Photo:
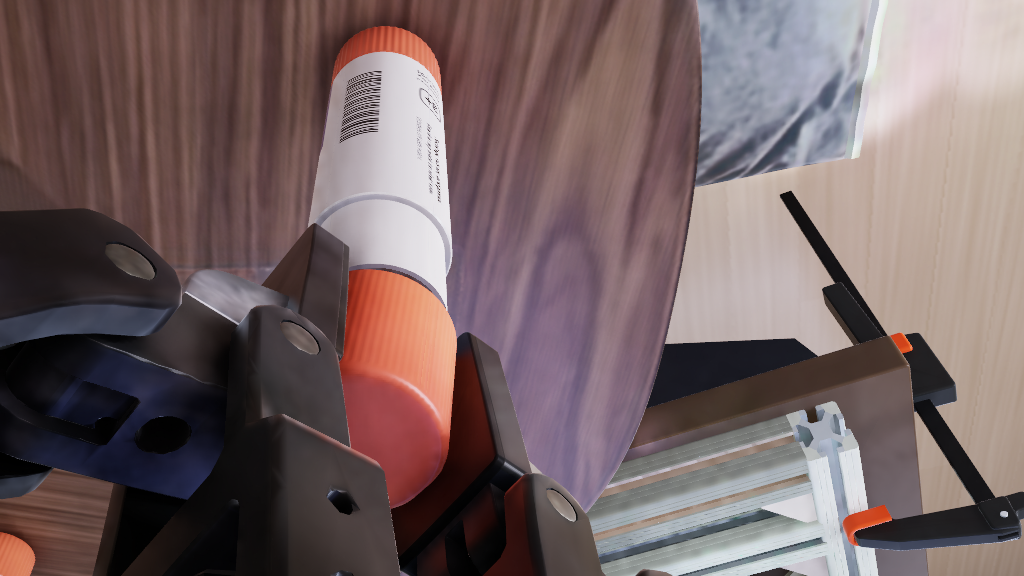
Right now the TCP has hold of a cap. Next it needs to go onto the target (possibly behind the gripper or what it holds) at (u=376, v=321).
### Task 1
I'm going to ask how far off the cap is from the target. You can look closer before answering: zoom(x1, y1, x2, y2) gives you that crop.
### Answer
zoom(200, 240, 520, 560)
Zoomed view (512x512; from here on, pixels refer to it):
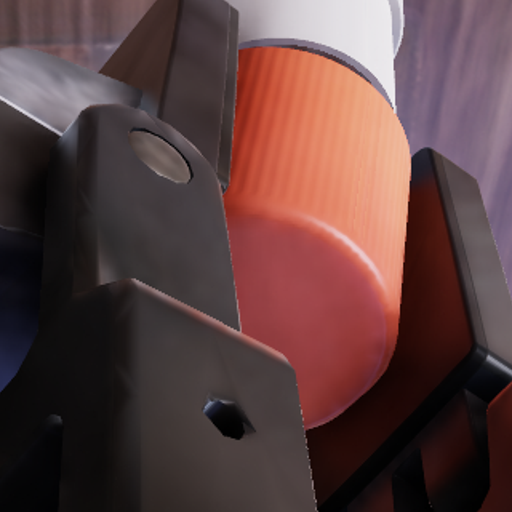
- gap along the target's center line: 5.6 mm
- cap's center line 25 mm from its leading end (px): [242, 327]
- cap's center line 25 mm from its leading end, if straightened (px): [267, 350]

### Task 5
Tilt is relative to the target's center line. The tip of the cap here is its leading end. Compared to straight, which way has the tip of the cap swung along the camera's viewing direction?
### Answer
Away from the camera

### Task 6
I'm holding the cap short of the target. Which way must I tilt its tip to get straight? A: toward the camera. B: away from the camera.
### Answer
A
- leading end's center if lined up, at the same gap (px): [280, 166]
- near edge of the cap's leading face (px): [283, 46]

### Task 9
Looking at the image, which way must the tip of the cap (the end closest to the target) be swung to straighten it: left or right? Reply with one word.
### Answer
left

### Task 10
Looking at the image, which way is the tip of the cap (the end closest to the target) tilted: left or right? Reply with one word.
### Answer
right
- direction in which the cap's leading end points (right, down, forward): [-0.02, -0.51, 0.86]
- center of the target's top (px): [281, 130]
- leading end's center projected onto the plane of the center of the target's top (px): [278, 126]
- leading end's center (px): [276, 161]
